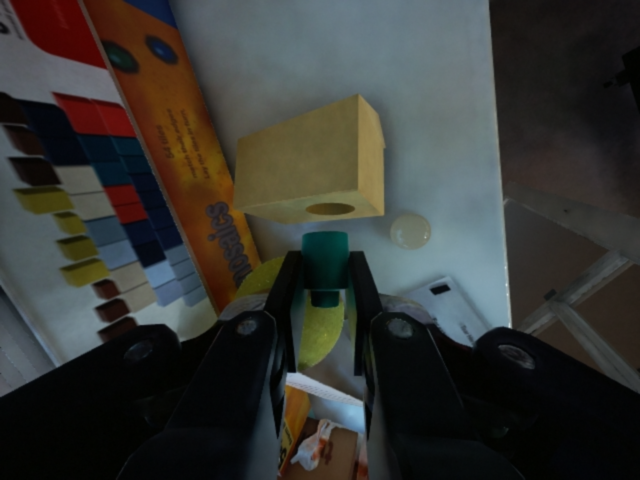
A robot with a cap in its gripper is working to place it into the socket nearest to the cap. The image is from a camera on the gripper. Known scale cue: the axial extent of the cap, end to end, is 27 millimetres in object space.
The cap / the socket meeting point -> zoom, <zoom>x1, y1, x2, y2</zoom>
<zoom>230, 200, 390, 360</zoom>
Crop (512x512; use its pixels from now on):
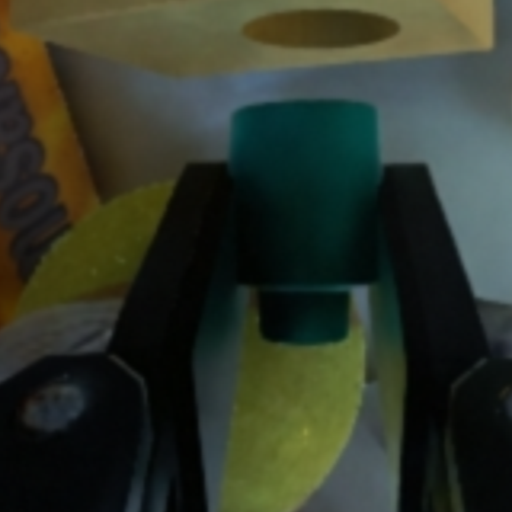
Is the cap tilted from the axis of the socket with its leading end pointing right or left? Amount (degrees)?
Left, 1.2°
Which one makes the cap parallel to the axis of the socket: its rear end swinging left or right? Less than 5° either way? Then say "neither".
neither
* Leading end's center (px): (303, 108)
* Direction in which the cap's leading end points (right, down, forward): [0.00, -0.99, 0.12]
